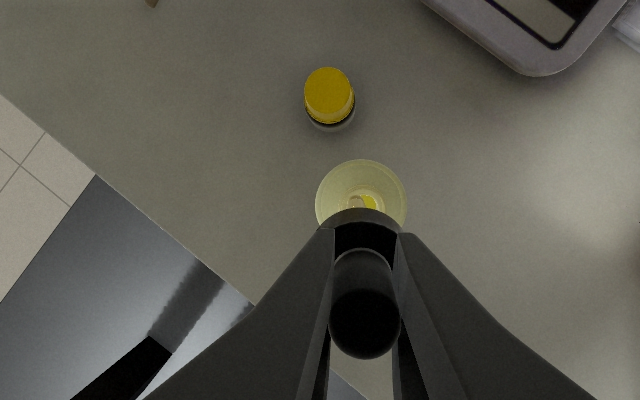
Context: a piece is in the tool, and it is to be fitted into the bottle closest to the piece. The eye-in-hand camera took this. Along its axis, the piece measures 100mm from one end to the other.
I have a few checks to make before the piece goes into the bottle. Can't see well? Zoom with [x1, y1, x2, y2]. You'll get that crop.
[300, 140, 400, 240]
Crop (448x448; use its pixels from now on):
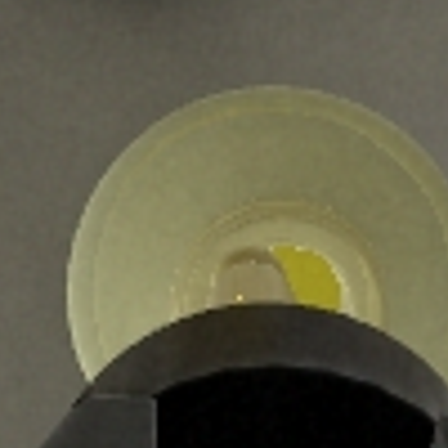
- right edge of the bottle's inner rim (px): [352, 315]
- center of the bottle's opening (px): [284, 314]
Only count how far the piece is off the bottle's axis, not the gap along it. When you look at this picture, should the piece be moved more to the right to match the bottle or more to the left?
right
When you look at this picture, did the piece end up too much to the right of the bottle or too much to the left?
left
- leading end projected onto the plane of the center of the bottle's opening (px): [247, 269]
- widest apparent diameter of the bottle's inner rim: 135 px
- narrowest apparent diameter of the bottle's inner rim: 133 px
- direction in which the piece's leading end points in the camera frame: [0.06, -0.20, 0.98]
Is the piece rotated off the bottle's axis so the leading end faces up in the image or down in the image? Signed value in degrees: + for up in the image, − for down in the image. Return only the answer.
9
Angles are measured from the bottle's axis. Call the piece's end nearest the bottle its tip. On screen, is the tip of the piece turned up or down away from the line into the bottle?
up
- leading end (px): [249, 275]
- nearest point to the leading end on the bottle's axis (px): [289, 323]
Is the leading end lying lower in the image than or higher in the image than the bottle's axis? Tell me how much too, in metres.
higher, 0.0038 m
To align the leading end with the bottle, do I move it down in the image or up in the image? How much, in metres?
down, 0.0038 m
